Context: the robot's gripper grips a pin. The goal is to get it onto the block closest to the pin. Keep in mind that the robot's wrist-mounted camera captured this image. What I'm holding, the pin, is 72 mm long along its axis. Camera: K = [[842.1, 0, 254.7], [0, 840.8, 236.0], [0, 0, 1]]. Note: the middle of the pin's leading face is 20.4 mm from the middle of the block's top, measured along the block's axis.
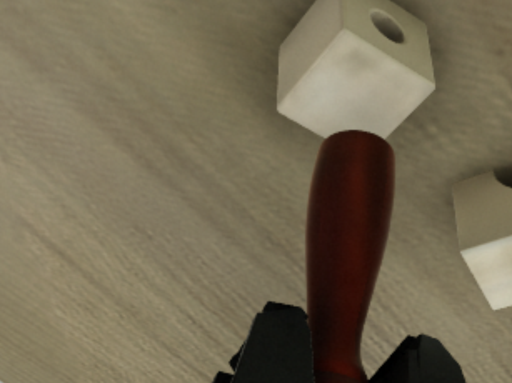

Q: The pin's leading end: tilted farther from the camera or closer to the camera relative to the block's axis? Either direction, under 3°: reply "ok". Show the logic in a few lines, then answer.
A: If it were straight, the pin would be seen about 40° from end-on
It's seen about 51° from end-on
Its tail end leans 51 - 40 = 11° farther from the camera, so its leading end points closer to the camera
Final answer: Closer
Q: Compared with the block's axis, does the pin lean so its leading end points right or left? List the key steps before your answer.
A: Leading end at (356, 153)
50 mm back along its center line: (332, 345)
If it were straight, that would be at (358, 321)
The difference has a component of 26.5 px left
At about 5.15 px/mm, that's 26.5 / 5.15 = 5.1 mm
Its tail end leans asin(5.1 / 50) = 6° that way, so its leading end points right
Final answer: Right
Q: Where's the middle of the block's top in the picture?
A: (354, 101)
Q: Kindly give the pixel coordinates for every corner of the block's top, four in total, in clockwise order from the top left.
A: (343, 30), (437, 89), (364, 163), (274, 112)
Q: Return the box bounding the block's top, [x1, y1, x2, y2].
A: [274, 30, 437, 163]
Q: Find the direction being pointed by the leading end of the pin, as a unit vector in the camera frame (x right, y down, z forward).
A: [0.16, -0.82, 0.54]
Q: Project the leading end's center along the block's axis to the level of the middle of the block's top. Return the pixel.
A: (356, 101)
